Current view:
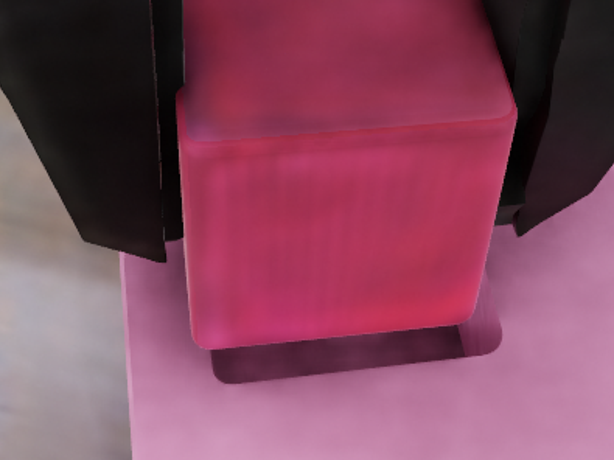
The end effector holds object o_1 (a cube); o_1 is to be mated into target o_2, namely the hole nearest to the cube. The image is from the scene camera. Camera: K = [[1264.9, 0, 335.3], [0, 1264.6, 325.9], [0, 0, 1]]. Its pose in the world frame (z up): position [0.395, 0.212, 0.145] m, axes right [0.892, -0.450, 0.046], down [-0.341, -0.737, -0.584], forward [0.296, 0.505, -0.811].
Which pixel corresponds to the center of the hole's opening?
(340, 251)
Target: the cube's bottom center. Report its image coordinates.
(318, 232)
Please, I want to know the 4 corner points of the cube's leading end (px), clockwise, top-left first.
(174, 142), (426, 126), (479, 331), (193, 356)
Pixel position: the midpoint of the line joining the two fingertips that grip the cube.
(318, 173)
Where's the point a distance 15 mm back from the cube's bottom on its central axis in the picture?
(323, 133)
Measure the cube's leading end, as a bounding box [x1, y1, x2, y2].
[174, 126, 479, 356]
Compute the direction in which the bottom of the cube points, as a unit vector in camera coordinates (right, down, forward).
[-0.04, 0.60, 0.80]
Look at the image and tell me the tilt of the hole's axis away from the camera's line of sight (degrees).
39°
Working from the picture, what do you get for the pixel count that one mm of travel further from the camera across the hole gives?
6.8
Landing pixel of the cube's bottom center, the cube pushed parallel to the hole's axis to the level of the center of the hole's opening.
(317, 263)
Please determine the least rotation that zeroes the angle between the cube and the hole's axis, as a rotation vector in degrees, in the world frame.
[1, -1, 0]
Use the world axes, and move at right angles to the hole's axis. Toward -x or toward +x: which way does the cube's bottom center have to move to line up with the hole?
+x
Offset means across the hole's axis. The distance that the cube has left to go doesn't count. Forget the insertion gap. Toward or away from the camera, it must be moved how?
Away from the camera
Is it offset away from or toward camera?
Toward
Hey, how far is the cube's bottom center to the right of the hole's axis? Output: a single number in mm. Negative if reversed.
-2.6
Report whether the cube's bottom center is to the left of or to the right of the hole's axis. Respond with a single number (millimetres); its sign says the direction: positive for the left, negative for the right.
2.6
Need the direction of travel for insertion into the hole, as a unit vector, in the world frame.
[0.00, 0.00, -1.00]
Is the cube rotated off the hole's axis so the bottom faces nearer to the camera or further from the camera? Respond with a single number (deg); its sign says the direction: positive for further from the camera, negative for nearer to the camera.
-1
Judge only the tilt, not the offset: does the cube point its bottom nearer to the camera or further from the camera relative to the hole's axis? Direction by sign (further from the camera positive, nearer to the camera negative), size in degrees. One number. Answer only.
-1
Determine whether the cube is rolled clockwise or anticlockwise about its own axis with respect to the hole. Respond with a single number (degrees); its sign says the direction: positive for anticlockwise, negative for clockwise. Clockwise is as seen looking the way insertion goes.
-1
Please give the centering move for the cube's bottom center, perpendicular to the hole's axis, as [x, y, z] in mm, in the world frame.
[3.2, 0.5, 0.0]
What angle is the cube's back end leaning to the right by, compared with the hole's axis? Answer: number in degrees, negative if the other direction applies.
0
